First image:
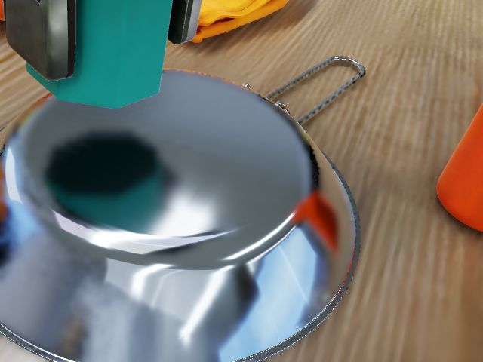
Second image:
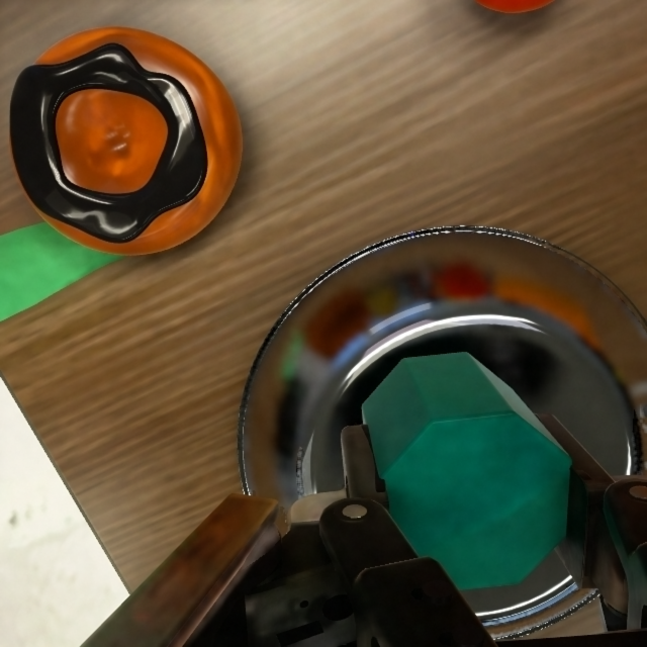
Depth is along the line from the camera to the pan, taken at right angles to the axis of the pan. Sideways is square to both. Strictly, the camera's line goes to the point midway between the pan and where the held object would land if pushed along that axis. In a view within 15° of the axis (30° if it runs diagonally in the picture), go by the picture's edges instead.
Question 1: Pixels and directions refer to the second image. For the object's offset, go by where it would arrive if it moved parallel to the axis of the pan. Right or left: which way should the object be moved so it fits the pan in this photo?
right
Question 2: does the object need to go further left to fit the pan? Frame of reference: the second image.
no
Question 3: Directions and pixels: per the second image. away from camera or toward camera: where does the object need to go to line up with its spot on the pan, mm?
away from camera, 24.4 mm
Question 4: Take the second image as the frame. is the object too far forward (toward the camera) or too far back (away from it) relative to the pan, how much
too far forward, 24.4 mm
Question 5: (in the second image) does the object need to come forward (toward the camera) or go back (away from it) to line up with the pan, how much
back, 24.4 mm
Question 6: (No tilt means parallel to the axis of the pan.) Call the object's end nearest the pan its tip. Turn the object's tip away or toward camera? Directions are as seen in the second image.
away
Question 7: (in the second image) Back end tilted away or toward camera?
away
